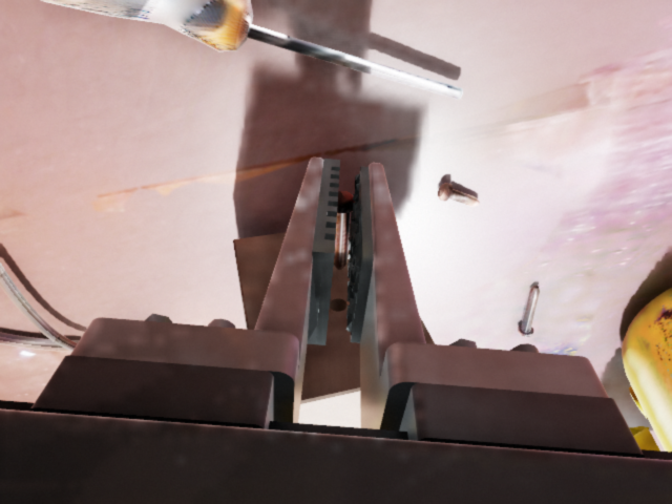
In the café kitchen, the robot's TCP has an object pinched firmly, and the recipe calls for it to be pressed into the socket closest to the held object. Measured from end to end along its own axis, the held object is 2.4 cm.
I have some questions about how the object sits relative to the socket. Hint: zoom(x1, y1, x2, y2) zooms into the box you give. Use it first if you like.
zoom(260, 190, 430, 360)
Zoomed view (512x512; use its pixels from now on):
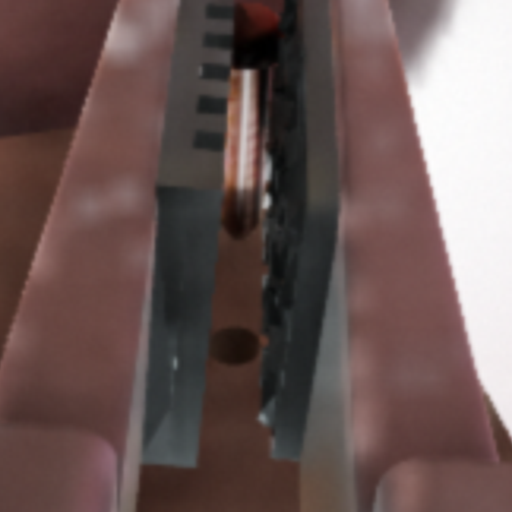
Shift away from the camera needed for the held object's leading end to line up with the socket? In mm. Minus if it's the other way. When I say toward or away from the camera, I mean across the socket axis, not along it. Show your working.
Leading end at (239, 232), socket at (234, 345)
Gap along the axis ≈ 13.3 mm
Pushed straight in, it lands at (234, 332)
Its miss has a component of 13.5 px farther from the camera
Scale that way ≈ 7.27 px/mm
Offset = 13.5 / 7.27 = 1.9 mm
Answer: -1.9
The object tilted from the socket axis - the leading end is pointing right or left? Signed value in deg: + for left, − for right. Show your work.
Leading end at (239, 232)
20 mm back along its center line: (246, 58)
If it were straight, that would be at (247, 56)
The difference has a component of 1.1 px left
At about 11.82 px/mm, that's 1.1 / 11.82 = 0.1 mm
Its tail end leans asin(0.1 / 20) = 0° that way
Answer: 0
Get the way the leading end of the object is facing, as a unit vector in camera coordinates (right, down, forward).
[-0.02, 0.76, 0.65]
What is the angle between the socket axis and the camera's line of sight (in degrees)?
44
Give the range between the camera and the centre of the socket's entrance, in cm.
13.8 cm
